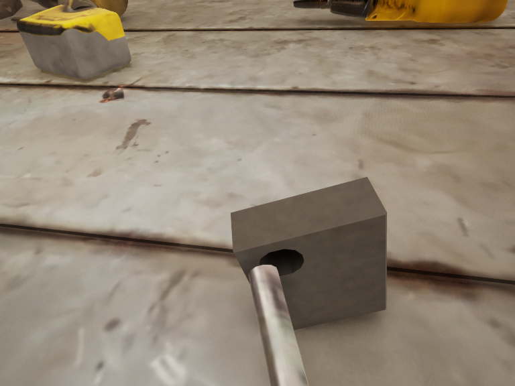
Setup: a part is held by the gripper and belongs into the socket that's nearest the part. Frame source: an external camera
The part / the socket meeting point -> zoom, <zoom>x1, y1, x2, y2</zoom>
<zoom>200, 210, 330, 340</zoom>
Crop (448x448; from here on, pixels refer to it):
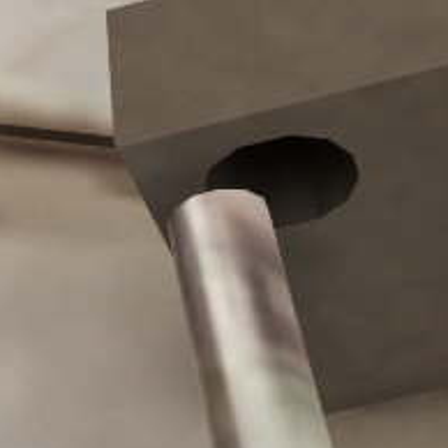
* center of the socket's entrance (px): (280, 184)
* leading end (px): (218, 215)
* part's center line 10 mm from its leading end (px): (233, 318)
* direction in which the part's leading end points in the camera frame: [-0.12, -0.71, 0.69]
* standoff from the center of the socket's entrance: 5 mm
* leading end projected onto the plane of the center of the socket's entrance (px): (211, 169)
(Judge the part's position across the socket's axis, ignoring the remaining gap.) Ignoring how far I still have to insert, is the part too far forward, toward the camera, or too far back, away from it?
It's too far forward.
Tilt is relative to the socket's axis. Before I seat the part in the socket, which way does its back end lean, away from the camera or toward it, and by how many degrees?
Away from the camera, by 4 degrees.
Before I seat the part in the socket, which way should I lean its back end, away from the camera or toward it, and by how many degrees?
Toward the camera, by 4 degrees.
